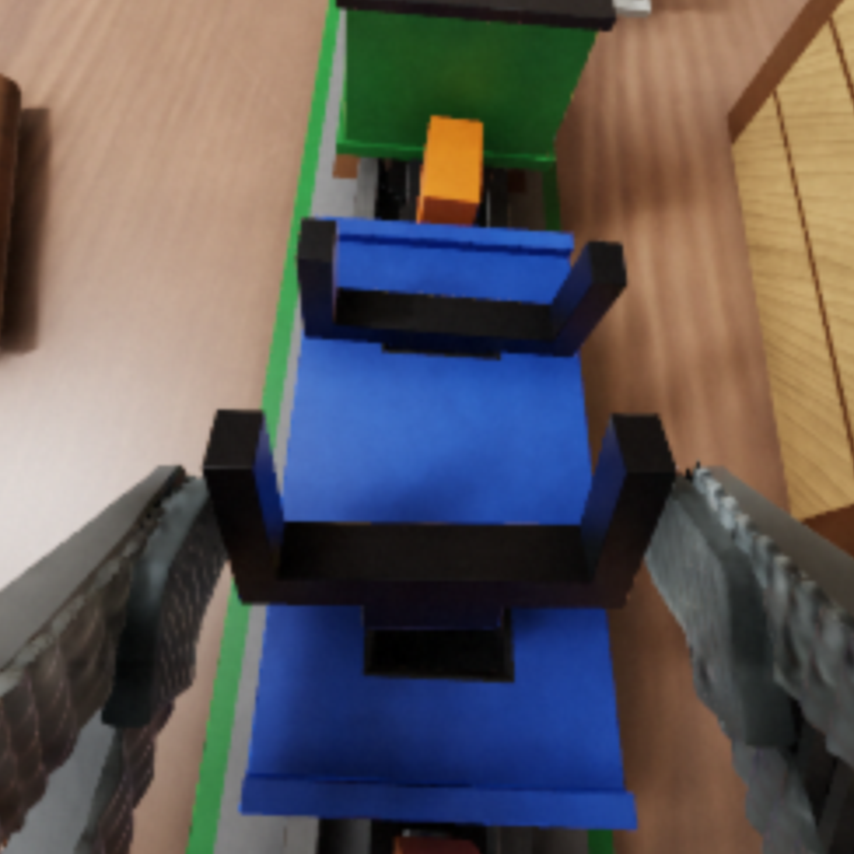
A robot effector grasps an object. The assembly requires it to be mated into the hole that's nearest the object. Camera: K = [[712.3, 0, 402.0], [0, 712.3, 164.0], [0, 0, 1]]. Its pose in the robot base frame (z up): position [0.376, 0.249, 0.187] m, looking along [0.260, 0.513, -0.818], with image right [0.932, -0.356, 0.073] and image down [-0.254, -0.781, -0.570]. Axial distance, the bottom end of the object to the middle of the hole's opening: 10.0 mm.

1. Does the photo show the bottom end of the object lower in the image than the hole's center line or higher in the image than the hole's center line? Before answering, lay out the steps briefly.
Leading end at [429, 605], hole at [439, 634]
Gap along the axis ≈ 10.0 mm
Pushed straight in, it lands at [423, 609]
Its miss has a component of 24.5 px toward the top of the picture
Scale that way ≈ 7.31 px/mm
Offset = 24.5 / 7.31 = 3.4 mm
Answer: Higher
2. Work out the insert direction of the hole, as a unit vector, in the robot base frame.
[0.00, 0.00, -1.00]
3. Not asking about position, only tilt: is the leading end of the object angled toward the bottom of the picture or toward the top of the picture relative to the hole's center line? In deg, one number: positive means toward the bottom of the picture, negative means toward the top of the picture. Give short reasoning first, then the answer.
Leading end at [429, 605]
30 mm back along its center line: [435, 499]
If it were straight, that would be at [456, 589]
The difference has a component of 92.0 px toward the top of the picture
At about 9.17 px/mm, that's 92.0 / 9.17 = 10.0 mm
Its back end leans asin(10.0 / 30) = 19° that way, so its leading end points toward the bottom of the picture
Answer: +19
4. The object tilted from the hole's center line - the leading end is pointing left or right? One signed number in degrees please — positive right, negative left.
+4
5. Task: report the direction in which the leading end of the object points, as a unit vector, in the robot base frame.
[-0.06, -0.34, -0.94]
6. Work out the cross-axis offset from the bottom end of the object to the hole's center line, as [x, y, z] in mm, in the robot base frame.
[1.2, -4.0, 0.0]
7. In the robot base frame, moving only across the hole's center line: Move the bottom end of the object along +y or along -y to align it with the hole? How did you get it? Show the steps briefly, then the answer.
Move right ≈ 2.5 mm, along [0.93, -0.36, 0.00]
Move toward the bottom of the picture ≈ 3.3 mm, along [-0.36, -0.93, 0.00]
y: 2.5 × -0.36 + 3.3 × -0.93 = -4.0 mm
Answer: -y
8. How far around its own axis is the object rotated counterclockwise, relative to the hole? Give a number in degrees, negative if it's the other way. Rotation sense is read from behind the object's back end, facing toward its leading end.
+1
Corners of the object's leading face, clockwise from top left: [367, 579], [491, 580], [495, 633], [364, 631]
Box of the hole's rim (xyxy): [369, 595, 507, 674]
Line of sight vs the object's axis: 23 degrees
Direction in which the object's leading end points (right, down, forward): [0.00, 0.81, 0.58]
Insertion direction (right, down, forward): [-0.07, 0.57, 0.82]
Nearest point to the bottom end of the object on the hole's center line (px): [446, 632]
